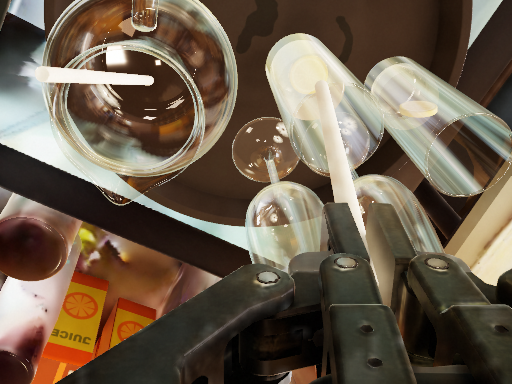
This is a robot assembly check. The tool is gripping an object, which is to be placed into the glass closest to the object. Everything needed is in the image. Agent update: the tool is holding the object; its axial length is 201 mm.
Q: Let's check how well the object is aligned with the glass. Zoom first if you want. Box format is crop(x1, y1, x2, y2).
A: crop(190, 0, 500, 310)
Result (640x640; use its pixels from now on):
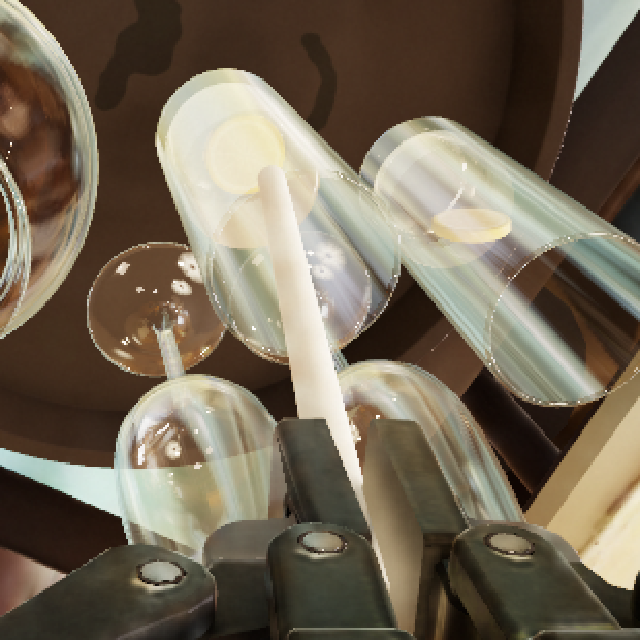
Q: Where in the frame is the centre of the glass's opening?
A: [303, 266]
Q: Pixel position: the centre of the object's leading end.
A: [271, 178]
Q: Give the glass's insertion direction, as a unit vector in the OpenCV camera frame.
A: [-0.10, -0.44, 0.89]
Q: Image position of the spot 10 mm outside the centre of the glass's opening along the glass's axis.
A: [311, 278]
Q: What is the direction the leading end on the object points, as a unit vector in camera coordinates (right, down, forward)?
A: [0.05, -0.44, 0.90]
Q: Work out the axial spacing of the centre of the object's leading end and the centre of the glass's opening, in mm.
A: 2.9 mm
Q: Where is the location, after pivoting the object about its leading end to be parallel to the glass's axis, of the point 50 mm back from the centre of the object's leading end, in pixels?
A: [311, 233]
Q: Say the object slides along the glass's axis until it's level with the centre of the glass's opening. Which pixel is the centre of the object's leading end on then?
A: [269, 176]
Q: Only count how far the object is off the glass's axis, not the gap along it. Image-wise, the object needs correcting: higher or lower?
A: Lower
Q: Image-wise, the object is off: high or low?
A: High
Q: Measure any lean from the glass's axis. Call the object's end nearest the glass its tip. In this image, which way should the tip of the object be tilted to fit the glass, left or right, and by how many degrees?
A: Left, 8 degrees
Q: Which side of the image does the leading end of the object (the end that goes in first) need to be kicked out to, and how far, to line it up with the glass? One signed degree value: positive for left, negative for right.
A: 8°
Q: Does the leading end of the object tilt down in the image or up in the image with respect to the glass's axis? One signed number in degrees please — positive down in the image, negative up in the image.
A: 0
